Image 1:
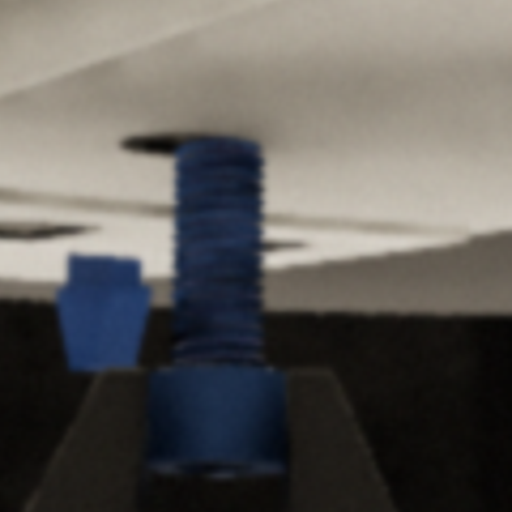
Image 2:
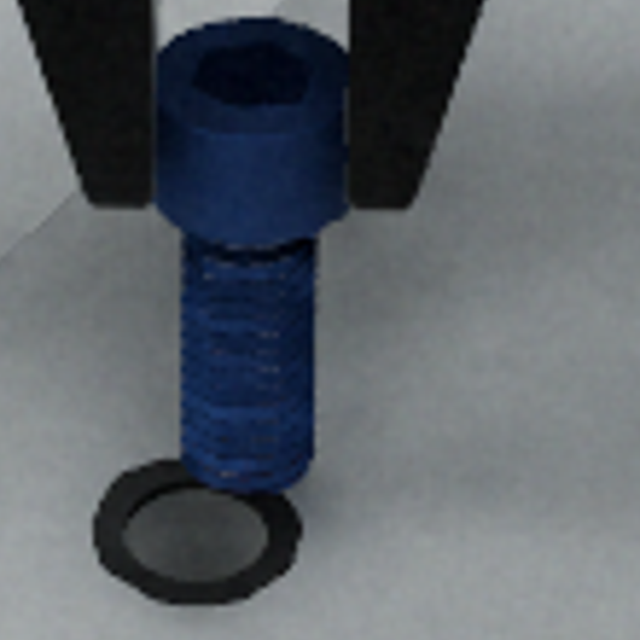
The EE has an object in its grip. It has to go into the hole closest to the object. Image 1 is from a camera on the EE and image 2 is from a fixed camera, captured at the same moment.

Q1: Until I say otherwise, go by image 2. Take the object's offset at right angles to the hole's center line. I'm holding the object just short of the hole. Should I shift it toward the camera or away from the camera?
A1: I should shift it toward the camera.

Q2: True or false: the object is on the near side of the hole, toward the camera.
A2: False

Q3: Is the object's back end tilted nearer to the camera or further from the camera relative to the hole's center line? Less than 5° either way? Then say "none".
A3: further

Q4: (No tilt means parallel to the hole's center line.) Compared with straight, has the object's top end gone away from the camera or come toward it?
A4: Away
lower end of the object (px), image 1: (219, 150)
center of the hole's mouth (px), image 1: (188, 146)
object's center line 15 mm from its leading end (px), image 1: (219, 314)
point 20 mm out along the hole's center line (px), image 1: (185, 361)
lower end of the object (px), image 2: (248, 460)
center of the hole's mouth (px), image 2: (196, 530)
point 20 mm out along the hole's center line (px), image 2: (196, 291)
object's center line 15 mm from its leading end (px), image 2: (251, 259)
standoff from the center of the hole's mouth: 0.0012 m
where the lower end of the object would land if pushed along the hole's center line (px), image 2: (248, 474)
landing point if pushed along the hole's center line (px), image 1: (219, 137)
